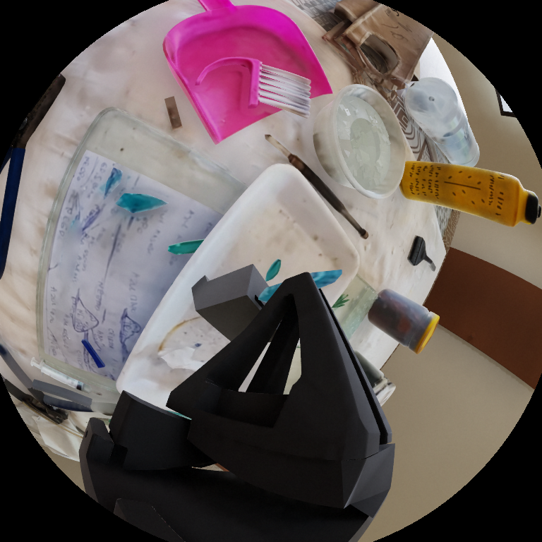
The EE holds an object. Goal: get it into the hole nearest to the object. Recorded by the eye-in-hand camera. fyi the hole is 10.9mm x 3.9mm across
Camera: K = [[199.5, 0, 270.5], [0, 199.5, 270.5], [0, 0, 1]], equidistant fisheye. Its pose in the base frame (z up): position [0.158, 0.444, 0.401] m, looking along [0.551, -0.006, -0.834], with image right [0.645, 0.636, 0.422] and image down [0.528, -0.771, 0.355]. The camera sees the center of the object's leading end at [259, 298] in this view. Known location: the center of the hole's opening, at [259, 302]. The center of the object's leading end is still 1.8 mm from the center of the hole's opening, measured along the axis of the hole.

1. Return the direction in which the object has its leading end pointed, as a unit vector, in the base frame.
[-0.05, -0.73, -0.68]
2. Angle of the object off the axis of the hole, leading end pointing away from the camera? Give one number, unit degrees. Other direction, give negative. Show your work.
If it were straight, the object would be seen about 64° from end-on
It's seen about 51° from end-on
Its tail end leans 64 - 51 = 13° closer to the camera, so its leading end points farther from the camera
Answer: 13
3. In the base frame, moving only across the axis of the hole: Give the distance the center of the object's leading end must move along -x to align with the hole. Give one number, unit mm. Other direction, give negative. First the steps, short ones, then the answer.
Move down in the image ≈ 2.3 mm, along [0.62, -0.55, 0.56]
Move farther from the camera ≈ 2.2 mm, along [0.75, 0.22, -0.62]
x: 2.3 × 0.62 + 2.2 × 0.75 = 3.1 mm
Answer: -3.1
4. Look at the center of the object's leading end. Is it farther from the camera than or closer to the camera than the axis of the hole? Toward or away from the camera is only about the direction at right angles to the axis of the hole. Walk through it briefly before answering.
Leading end at [259, 298], hole at [259, 302]
Gap along the axis ≈ 1.8 mm
Pushed straight in, it lands at [256, 299]
Its miss has a component of 1.6 px closer to the camera
Scale that way ≈ 0.74 px/mm
Offset = 1.6 / 0.74 = 2.2 mm
Answer: closer
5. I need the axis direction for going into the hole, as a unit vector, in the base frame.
[-0.22, -0.81, -0.55]
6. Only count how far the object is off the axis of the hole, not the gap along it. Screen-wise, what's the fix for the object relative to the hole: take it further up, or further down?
Take it further down on the screen.
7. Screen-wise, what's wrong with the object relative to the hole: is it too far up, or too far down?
It's too far up on the screen.
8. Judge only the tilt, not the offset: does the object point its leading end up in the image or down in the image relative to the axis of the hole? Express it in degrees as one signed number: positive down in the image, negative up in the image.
0
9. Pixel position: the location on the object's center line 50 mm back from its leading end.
[340, 273]
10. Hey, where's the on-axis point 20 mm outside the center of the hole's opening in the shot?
[290, 293]
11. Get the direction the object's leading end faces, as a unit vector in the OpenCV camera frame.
[-0.78, 0.30, 0.55]
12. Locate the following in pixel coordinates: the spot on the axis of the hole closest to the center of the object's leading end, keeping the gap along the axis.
[262, 301]
